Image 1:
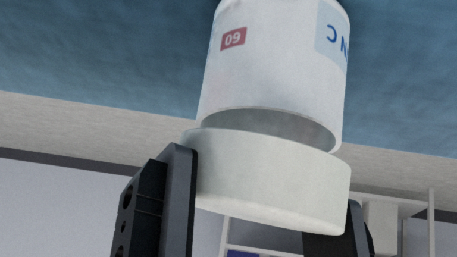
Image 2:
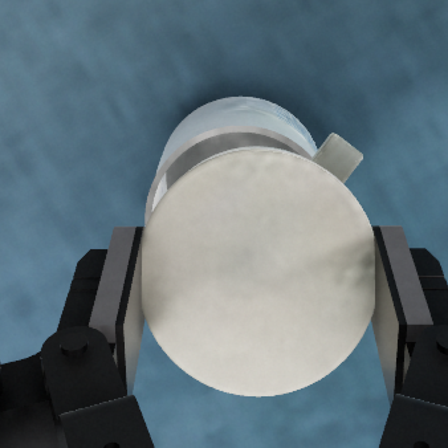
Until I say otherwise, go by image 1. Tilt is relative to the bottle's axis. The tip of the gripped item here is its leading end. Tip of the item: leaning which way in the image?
Right
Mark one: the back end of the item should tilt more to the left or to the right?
right
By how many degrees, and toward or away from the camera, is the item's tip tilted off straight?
7 degrees, toward the camera.
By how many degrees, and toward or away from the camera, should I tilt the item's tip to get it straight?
7 degrees, away from the camera.
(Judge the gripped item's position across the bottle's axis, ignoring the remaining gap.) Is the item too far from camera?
No
